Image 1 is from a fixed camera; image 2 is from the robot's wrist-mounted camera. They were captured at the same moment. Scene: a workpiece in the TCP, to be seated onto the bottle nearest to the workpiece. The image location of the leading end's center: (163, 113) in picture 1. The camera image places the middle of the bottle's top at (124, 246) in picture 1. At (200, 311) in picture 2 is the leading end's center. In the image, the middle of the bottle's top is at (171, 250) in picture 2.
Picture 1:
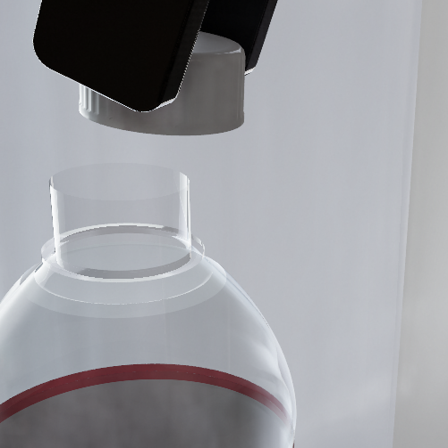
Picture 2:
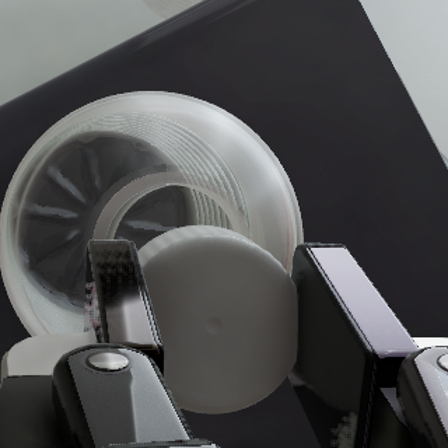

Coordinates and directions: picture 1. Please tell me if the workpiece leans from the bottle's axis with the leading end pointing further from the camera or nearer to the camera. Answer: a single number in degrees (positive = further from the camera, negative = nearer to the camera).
1
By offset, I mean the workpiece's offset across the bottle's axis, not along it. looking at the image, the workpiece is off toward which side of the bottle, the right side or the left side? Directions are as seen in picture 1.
the right side
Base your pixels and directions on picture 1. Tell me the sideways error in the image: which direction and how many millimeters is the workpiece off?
Right, 7.6 mm
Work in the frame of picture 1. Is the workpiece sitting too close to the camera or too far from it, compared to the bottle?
Too close
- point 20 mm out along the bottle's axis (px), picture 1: (119, 140)
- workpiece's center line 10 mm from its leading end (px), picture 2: (210, 322)
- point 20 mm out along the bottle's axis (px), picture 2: (188, 258)
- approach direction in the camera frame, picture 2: [0.04, -0.02, 1.00]
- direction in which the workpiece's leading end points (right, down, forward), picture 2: [0.05, -0.06, 1.00]
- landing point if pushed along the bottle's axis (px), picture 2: (176, 294)
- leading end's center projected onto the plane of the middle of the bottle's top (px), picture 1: (167, 250)
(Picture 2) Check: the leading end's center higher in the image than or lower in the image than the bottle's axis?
lower
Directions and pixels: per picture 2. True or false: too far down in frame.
True
